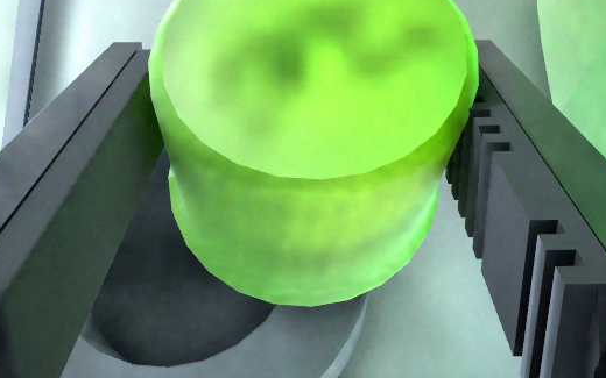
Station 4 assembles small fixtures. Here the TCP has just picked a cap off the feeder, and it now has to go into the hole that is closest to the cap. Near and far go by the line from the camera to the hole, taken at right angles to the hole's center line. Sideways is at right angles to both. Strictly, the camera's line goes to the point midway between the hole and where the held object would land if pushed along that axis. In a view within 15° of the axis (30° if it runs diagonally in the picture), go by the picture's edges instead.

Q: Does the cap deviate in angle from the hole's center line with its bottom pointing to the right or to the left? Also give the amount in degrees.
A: 4 deg left
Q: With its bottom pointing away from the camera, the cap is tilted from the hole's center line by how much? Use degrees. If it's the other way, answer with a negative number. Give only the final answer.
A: -6
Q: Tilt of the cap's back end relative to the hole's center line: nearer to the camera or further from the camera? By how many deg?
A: 6 deg further
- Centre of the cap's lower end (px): (303, 180)
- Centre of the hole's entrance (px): (170, 232)
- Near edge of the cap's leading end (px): (362, 297)
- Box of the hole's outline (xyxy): [41, 115, 300, 367]
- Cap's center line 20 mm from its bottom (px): (300, 102)
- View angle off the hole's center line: 20 deg
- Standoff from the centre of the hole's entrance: 5.7 mm
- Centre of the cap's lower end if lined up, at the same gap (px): (161, 221)
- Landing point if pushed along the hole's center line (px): (305, 193)
